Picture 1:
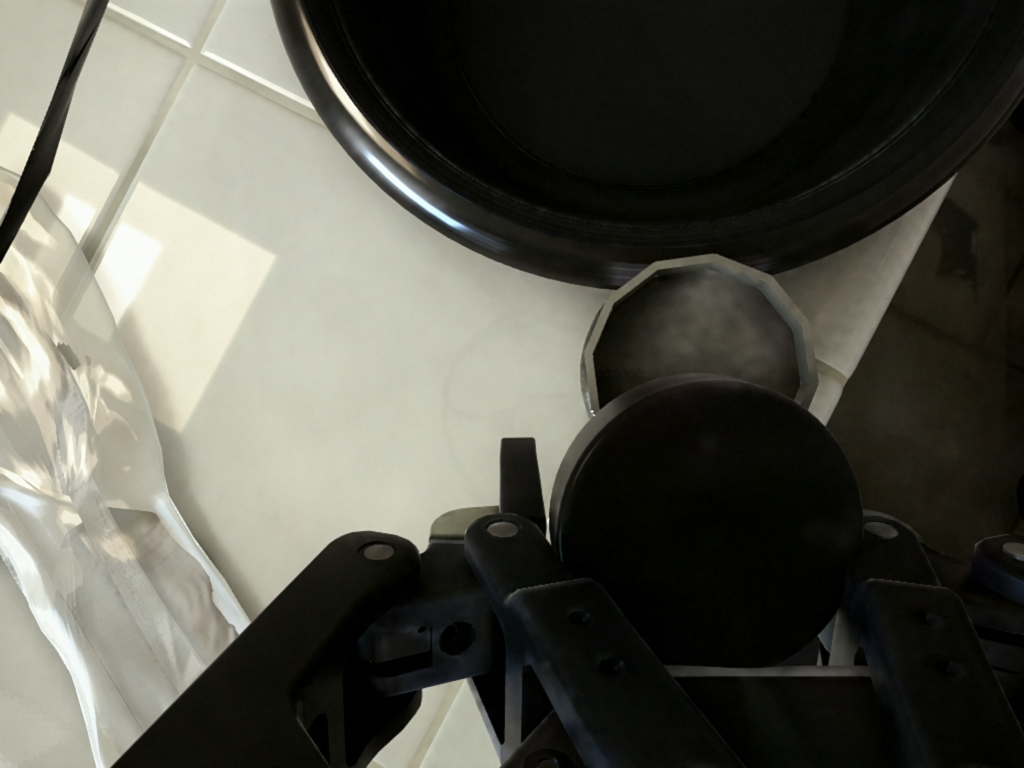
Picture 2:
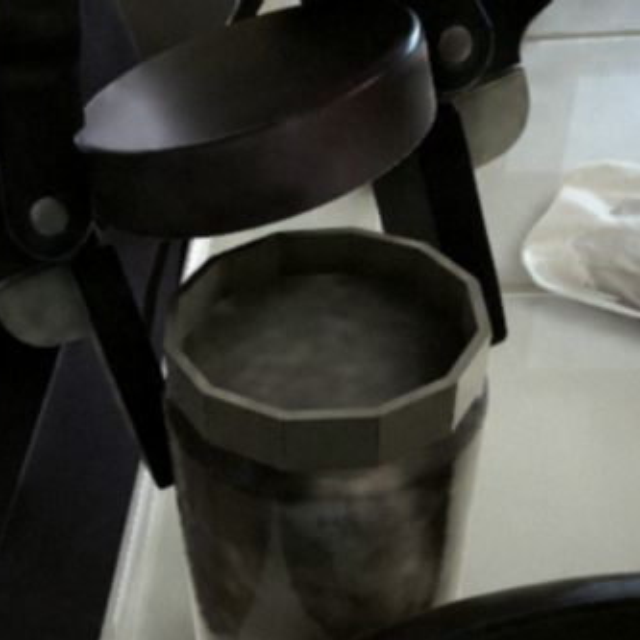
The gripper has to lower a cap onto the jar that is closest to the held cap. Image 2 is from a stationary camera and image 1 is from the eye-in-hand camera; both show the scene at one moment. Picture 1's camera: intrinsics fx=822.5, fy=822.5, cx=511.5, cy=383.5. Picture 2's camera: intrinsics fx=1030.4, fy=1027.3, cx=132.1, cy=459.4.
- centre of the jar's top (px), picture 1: (699, 367)
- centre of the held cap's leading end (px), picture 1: (692, 516)
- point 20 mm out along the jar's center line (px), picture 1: (716, 357)
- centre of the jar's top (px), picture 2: (322, 313)
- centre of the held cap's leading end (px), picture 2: (260, 151)
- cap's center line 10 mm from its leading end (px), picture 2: (239, 77)
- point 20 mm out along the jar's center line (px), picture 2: (322, 161)
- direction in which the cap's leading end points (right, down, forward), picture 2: [0.33, 0.76, 0.57]
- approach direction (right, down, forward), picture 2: [0.12, 0.71, 0.69]
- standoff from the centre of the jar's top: 10 mm
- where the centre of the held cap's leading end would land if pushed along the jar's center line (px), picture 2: (262, 216)
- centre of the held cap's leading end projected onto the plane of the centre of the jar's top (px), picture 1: (685, 509)
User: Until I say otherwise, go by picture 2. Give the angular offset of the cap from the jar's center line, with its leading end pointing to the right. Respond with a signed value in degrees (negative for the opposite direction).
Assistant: 13
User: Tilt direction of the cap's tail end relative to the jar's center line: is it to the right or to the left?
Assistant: left
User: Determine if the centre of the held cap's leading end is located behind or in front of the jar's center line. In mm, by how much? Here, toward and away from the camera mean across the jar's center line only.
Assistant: behind, 23 mm
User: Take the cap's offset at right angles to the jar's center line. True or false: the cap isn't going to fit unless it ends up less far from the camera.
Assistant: True
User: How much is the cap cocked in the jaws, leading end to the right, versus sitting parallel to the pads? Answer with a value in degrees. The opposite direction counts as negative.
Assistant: 2
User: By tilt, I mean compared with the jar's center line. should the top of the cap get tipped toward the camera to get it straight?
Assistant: yes
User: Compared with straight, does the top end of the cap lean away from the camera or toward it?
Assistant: away
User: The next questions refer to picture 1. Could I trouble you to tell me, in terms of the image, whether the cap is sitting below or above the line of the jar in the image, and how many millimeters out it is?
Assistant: Below, 24 mm
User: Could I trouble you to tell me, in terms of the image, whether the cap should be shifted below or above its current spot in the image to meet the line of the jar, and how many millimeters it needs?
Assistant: Above, 24 mm
